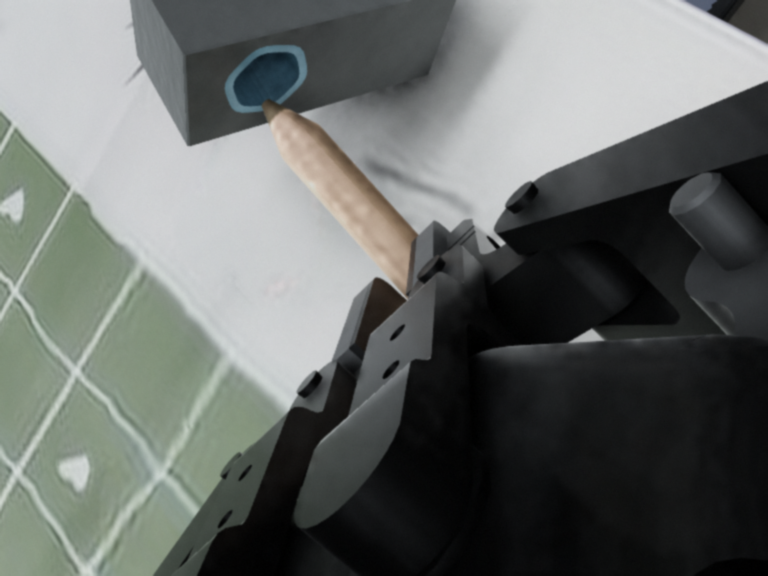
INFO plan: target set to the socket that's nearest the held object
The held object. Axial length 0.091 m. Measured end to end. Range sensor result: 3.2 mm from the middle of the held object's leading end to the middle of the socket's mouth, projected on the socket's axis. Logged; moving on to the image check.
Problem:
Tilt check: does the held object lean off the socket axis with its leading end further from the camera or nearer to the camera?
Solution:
Nearer
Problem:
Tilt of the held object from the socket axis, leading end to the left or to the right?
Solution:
Left
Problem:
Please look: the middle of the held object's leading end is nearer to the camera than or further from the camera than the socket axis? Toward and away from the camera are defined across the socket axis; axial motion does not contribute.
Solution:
Further
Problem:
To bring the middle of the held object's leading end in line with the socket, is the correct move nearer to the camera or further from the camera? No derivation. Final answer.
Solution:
Nearer
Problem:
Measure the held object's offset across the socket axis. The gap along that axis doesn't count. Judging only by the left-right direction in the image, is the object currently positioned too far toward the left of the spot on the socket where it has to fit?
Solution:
Yes
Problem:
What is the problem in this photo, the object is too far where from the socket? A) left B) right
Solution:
A
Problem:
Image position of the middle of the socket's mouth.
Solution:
(267, 80)
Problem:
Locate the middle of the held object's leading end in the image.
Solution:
(265, 103)
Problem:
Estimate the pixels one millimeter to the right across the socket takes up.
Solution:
4.3
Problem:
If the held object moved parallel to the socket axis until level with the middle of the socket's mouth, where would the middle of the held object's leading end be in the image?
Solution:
(259, 93)
